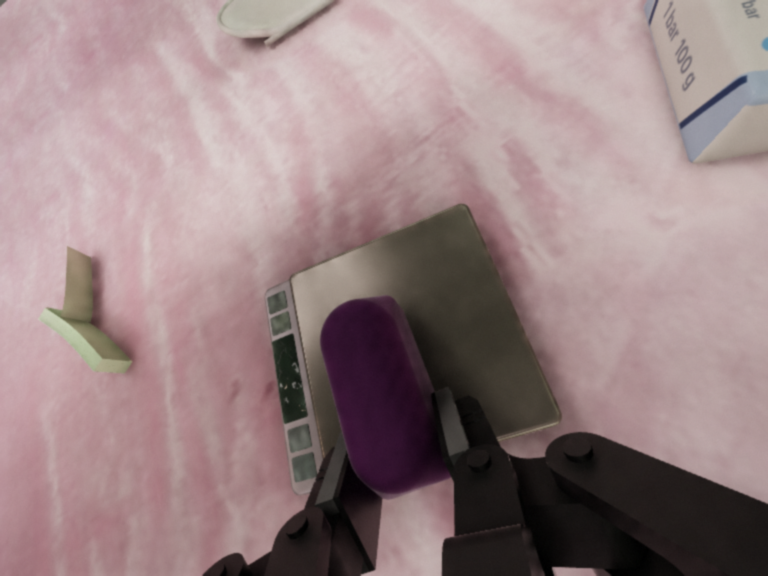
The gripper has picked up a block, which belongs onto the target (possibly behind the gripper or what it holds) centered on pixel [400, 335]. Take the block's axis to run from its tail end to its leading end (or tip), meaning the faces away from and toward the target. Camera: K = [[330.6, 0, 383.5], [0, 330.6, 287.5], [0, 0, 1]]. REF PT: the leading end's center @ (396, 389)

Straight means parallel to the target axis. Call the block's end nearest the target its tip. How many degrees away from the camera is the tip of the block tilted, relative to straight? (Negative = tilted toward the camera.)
3°
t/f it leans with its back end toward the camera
true
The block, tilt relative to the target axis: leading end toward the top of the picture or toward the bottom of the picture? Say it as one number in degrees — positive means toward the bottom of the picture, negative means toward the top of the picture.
1
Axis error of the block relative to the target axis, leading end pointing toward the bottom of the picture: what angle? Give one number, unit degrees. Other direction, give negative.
1
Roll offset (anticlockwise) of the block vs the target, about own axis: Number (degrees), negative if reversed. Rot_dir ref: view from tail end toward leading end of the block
3
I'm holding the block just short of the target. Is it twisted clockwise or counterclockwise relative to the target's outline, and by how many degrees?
Counterclockwise, 3 degrees.
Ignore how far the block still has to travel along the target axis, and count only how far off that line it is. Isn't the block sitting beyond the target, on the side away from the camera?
No
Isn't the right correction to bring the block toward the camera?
No
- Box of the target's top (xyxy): [286, 198, 569, 492]
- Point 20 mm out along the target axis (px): (386, 327)
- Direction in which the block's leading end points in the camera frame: [0.25, 0.30, 0.92]
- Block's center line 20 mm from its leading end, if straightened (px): (380, 388)
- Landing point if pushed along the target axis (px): (400, 389)
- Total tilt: 3°
